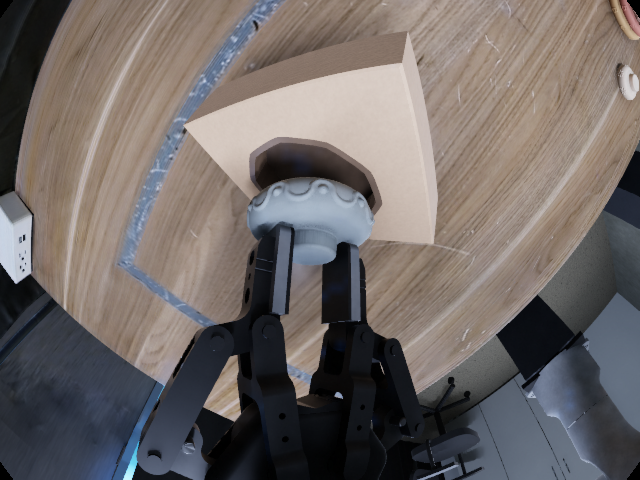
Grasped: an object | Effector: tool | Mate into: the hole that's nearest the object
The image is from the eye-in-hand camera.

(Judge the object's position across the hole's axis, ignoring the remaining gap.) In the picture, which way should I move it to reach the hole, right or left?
left
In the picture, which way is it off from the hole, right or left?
right
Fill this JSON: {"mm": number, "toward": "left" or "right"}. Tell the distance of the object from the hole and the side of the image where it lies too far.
{"mm": 2.9, "toward": "right"}
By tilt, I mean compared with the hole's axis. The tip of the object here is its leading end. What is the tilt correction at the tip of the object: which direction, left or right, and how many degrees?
Right, 16°
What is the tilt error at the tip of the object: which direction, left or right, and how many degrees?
Left, 16°
